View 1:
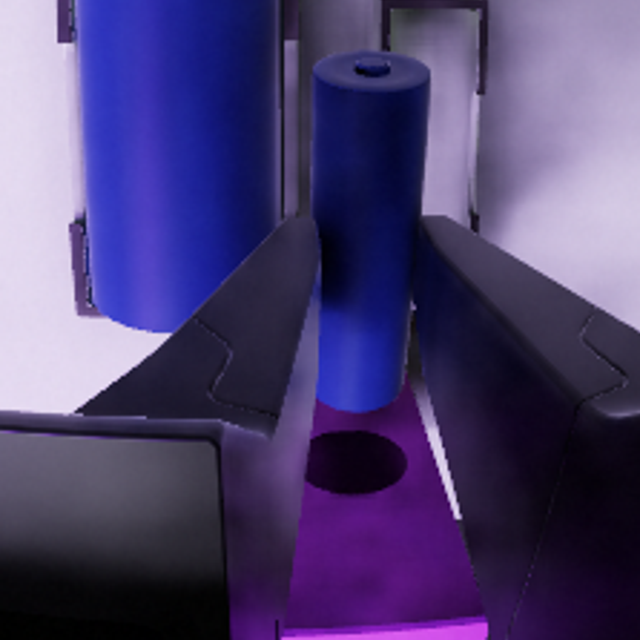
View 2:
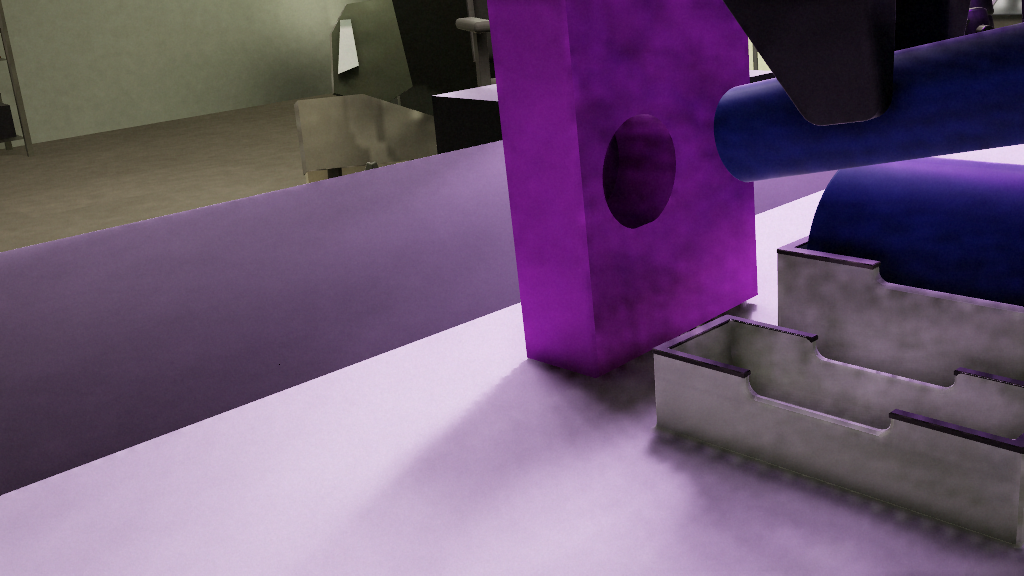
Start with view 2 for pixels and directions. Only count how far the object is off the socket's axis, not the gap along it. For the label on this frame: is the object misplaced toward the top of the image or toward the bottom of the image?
Top
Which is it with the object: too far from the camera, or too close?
Too close to the camera, 1.2 mm.
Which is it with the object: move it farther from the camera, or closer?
Move it farther from the camera, 1.2 mm.
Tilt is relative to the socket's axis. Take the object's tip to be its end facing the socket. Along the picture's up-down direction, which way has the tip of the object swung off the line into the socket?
Downward
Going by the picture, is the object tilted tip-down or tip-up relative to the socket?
tip-down
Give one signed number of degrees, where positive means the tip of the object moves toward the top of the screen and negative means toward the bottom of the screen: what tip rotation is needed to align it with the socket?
12
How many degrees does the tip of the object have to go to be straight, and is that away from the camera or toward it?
3°, toward the camera
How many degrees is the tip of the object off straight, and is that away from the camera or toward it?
3°, away from the camera
